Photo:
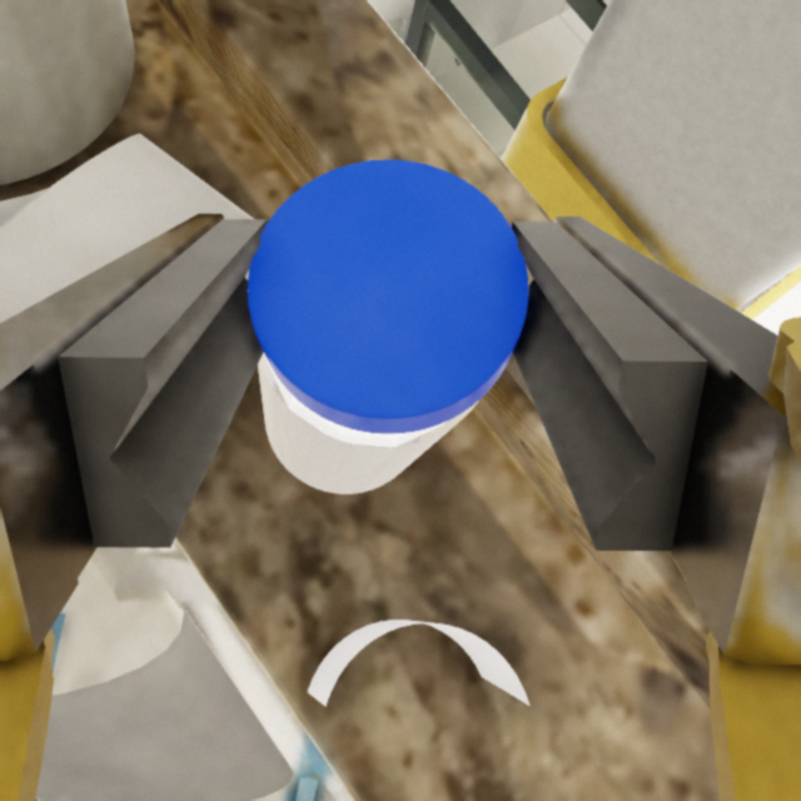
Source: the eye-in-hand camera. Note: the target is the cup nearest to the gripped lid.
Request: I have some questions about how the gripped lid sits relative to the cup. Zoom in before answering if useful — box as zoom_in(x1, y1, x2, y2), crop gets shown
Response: zoom_in(200, 170, 570, 540)
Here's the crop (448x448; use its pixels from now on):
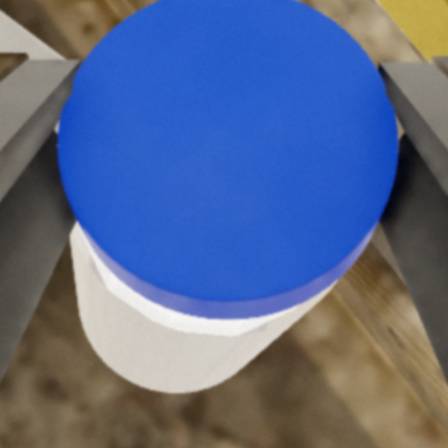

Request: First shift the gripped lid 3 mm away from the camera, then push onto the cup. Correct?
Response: No. That move goes the wrong way. Tilt the gripped lid's back end 8.6° right and 5.7° away from the camera, pivoting on its lower end. Move the gripped lid 3 mm towards the camera. Then slide it straight on.
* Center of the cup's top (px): (215, 197)
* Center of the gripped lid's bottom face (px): (228, 165)
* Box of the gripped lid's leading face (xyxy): [69, 24, 386, 319]
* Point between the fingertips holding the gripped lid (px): (229, 128)
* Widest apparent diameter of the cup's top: 264 px
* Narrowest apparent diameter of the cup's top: 238 px
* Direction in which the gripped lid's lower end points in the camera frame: [-0.01, 0.27, 0.96]
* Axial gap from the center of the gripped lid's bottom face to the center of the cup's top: 6 mm
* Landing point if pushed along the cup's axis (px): (222, 181)
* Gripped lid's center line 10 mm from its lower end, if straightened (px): (241, 133)
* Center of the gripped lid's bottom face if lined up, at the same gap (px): (221, 181)
